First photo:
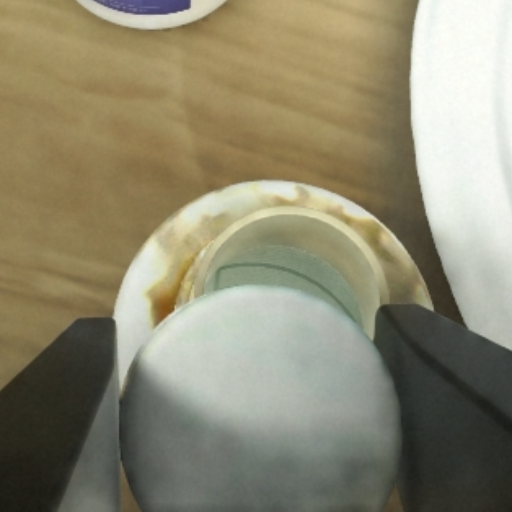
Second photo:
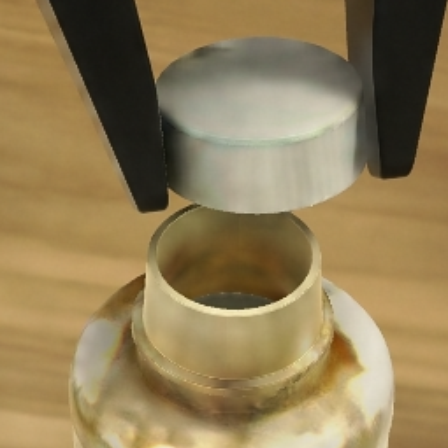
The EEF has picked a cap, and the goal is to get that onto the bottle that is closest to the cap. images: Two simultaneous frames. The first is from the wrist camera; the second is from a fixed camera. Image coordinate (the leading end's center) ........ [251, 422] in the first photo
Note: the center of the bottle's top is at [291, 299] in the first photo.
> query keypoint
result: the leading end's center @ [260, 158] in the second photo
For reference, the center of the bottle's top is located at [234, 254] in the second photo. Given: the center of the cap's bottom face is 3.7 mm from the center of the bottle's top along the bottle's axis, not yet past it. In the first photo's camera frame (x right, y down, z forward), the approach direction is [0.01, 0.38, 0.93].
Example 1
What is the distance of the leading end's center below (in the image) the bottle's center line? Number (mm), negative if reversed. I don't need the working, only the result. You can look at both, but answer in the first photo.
13
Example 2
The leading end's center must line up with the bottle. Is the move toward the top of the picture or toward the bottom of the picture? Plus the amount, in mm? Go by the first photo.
13 mm up
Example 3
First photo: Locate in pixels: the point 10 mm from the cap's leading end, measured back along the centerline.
[260, 429]
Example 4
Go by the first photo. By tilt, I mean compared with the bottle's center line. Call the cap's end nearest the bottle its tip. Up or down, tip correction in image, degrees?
Down 10°
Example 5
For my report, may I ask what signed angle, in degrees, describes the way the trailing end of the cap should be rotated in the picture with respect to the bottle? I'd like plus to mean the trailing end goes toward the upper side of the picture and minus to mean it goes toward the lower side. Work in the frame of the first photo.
+10°
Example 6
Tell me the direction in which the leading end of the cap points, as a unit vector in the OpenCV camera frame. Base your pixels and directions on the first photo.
[-0.02, 0.21, 0.98]
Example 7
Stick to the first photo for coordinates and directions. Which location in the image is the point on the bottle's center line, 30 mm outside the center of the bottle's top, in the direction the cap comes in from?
[326, 220]
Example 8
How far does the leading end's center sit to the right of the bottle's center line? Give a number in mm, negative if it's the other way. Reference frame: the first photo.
-5
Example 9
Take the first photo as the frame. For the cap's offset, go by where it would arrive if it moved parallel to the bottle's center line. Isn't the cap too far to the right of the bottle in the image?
No
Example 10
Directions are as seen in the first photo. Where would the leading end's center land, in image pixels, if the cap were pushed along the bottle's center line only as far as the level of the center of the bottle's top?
[248, 426]
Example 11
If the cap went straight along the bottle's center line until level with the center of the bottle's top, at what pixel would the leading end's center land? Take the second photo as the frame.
[259, 179]
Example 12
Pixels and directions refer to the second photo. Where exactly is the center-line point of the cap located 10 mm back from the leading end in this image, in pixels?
[258, 91]
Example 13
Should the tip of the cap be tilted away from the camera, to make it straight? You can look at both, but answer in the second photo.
Yes
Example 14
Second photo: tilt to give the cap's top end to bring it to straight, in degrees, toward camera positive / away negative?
+9°
